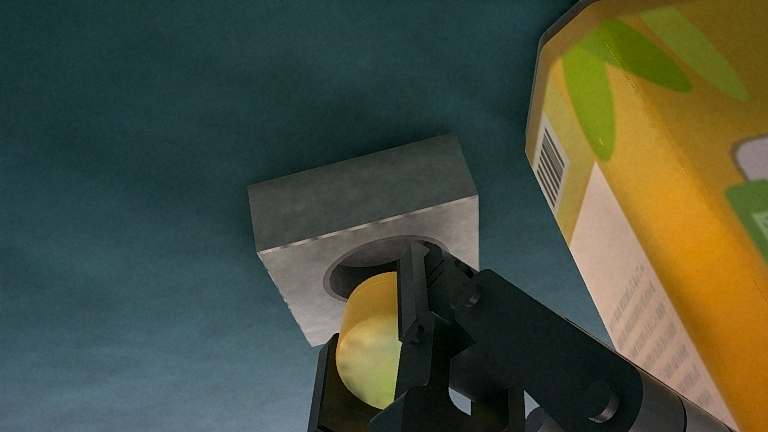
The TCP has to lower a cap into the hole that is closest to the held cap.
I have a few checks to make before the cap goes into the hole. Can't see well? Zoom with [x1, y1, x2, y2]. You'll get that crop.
[300, 180, 530, 410]
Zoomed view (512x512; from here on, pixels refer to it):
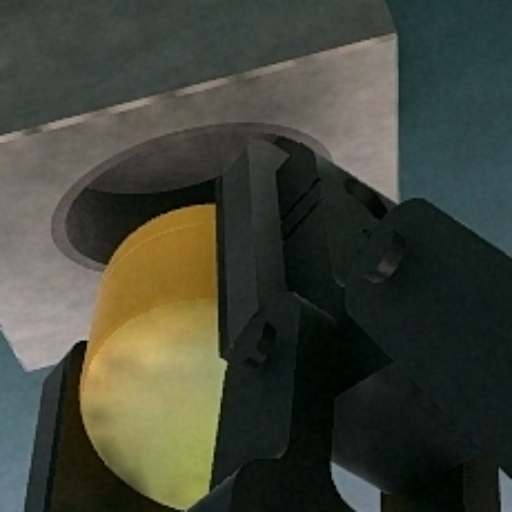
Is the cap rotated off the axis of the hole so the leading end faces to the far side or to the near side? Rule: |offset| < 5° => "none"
far side
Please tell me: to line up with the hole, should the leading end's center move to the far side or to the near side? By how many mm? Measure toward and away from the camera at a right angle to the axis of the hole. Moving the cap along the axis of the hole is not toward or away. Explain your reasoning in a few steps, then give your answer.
Leading end at (222, 312), hole at (194, 204)
Gap along the axis ≈ 16.5 mm
Pushed straight in, it lands at (194, 202)
Its miss has a component of 2.3 px to the near side
Scale that way ≈ 3.57 px/mm
Offset = 2.3 / 3.57 = 0.6 mm
=> far side, 0.6 mm
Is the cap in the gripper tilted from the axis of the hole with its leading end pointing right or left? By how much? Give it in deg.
right, 12°
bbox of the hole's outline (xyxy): [65, 131, 320, 269]
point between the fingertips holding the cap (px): (212, 323)
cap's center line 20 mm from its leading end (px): (211, 408)
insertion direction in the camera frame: [-0.22, -0.81, 0.54]
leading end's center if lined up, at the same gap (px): (223, 314)
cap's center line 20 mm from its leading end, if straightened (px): (261, 461)
